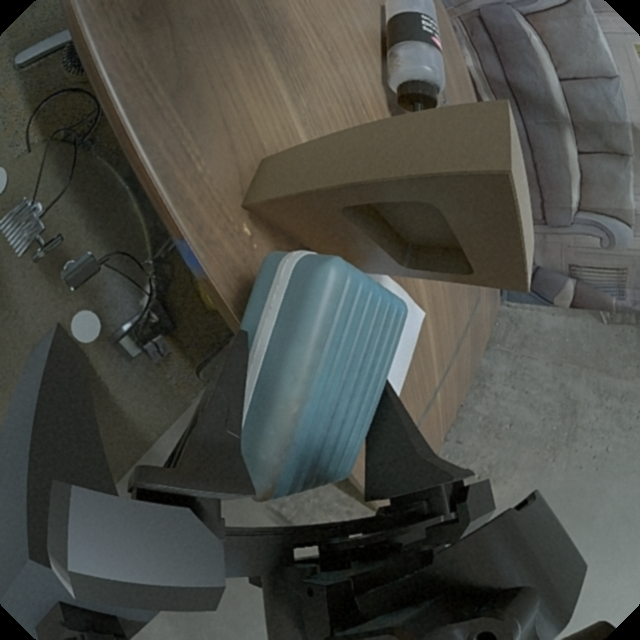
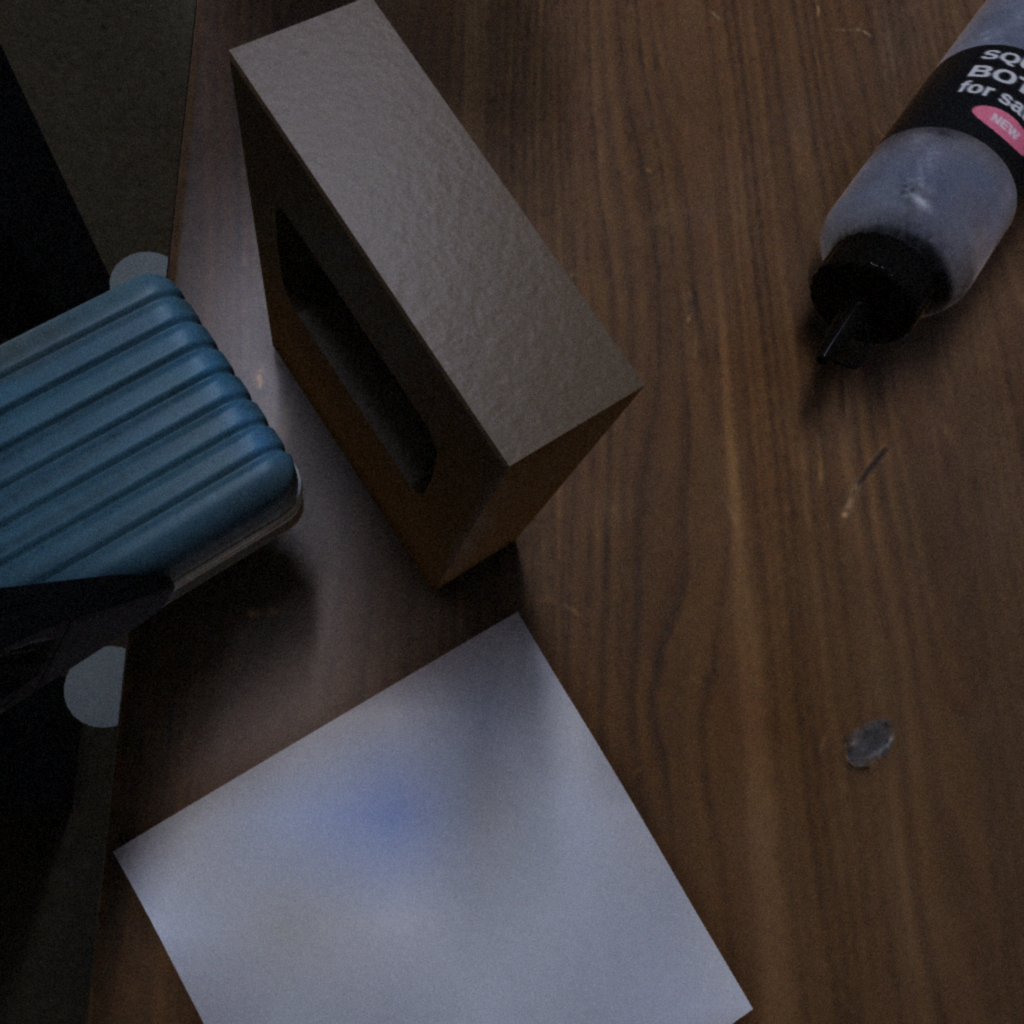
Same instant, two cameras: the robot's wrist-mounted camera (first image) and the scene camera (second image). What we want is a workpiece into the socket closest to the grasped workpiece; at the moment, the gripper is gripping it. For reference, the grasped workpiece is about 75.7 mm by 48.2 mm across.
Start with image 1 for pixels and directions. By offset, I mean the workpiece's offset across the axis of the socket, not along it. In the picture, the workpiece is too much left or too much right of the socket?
Too much left
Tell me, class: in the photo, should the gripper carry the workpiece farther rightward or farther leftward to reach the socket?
It should carry it farther rightward.
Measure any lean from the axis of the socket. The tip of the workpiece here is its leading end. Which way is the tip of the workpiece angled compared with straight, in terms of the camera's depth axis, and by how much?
Toward the camera, 2°
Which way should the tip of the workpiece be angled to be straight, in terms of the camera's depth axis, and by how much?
Away from the camera, 2°
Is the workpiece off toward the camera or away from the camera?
away from the camera
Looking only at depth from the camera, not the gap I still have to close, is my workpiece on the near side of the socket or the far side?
It's on the far side.
